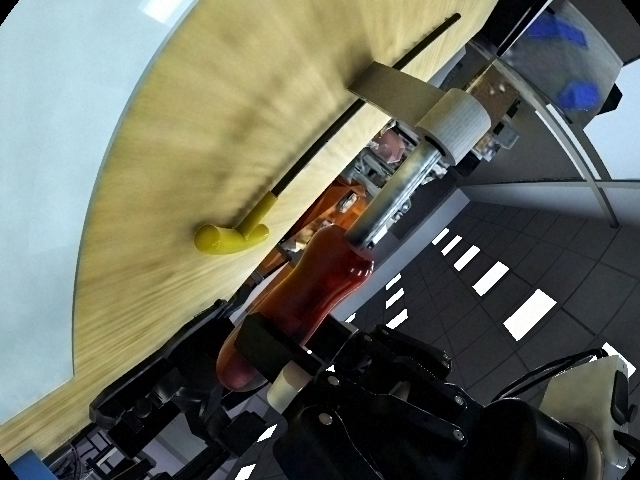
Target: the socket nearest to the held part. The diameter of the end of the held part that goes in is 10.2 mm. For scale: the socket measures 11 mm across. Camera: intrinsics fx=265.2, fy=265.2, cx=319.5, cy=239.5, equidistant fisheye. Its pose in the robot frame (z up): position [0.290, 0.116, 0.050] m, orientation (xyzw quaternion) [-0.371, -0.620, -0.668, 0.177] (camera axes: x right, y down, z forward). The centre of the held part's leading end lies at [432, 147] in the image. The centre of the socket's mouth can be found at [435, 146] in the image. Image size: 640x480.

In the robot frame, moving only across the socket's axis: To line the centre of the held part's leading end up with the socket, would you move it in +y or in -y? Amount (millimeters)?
2.7 mm -y

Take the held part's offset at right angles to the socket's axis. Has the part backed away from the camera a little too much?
Yes

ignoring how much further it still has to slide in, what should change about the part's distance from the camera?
make it closer

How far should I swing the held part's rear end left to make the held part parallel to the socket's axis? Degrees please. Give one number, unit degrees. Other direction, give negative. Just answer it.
4

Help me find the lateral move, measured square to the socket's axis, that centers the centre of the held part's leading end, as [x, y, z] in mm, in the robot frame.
[0.1, -2.7, 0.4]

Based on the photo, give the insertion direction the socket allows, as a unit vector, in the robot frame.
[-1.00, -0.02, 0.00]

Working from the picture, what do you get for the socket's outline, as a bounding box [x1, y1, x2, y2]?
[424, 135, 445, 156]

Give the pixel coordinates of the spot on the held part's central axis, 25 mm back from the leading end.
[392, 195]

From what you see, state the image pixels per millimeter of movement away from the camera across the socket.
0.6

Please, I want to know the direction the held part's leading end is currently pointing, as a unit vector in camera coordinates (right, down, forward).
[0.61, -0.74, -0.30]

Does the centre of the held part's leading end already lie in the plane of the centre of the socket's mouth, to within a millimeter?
Yes

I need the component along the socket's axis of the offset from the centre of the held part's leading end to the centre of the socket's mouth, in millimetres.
0.7

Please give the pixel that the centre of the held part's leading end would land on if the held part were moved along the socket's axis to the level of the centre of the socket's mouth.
[433, 146]
